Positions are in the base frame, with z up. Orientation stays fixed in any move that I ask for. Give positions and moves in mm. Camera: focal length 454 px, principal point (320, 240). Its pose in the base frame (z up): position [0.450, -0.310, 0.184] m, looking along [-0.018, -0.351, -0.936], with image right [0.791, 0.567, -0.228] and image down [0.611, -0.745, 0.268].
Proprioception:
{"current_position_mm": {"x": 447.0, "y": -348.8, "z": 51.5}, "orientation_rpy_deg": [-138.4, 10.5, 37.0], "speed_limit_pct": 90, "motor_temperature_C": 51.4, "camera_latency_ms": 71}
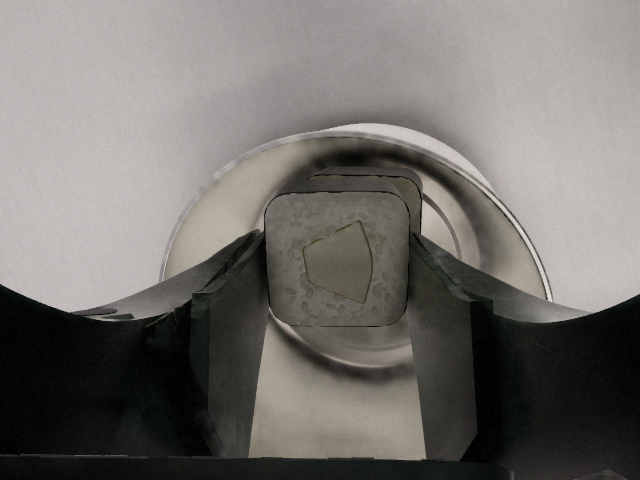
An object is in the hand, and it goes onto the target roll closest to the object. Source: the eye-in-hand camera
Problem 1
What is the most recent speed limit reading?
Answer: 90%
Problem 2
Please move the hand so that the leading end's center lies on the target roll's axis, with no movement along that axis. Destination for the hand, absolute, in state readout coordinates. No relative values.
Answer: {"x": 451.6, "y": -346.0, "z": 51.5}
